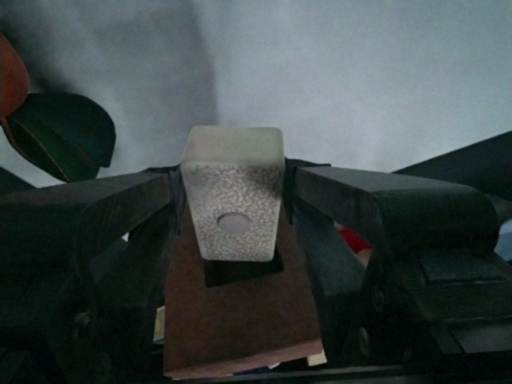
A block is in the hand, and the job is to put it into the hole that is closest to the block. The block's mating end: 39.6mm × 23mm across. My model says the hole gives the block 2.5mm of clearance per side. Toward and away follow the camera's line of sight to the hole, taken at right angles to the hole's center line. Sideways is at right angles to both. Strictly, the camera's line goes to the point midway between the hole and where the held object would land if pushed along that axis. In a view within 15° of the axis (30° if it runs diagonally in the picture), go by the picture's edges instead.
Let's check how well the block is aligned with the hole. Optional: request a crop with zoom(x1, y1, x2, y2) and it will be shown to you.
zoom(150, 120, 360, 330)
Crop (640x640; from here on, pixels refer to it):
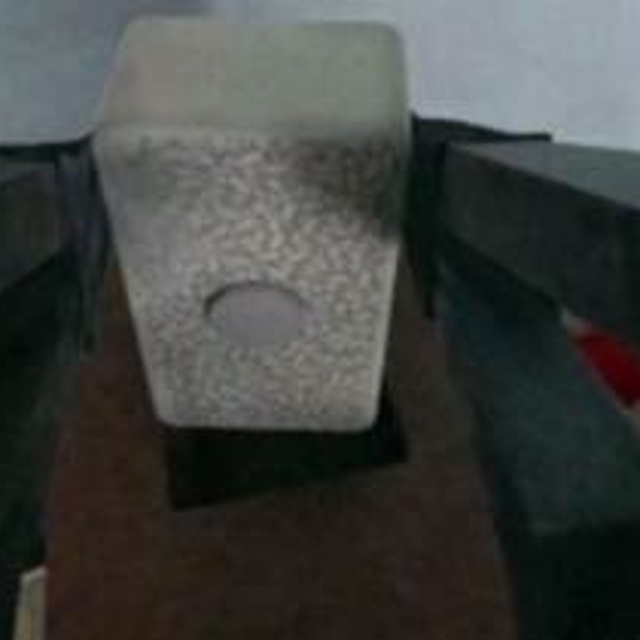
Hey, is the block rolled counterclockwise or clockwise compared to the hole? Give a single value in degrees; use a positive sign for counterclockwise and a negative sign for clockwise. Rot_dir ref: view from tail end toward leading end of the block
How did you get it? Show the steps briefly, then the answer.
Across its leading end, its midline runs from (172, 373) to (368, 379)
Matched to the hole, that would run from (171, 390) to (366, 361)
So it's rolled about 12° clockwise
=> -12
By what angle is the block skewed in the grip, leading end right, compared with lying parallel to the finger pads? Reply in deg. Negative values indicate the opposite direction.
+2
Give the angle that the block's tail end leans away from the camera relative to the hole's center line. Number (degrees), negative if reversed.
+2
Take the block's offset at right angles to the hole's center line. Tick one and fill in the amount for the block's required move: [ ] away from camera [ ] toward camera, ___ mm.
Toward camera, 5.5 mm
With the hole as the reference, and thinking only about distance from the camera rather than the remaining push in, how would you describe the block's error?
Further from the camera than the target
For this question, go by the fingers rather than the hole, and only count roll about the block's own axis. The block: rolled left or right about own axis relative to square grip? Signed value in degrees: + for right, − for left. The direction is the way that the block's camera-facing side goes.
-5
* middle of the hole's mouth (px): (279, 415)
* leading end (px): (270, 376)
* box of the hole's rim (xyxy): [160, 327, 412, 513]
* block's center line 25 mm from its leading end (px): (263, 295)
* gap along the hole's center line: 5.6 mm
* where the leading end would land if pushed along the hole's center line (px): (275, 389)
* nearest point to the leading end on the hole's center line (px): (274, 402)
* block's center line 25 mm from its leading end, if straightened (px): (244, 307)
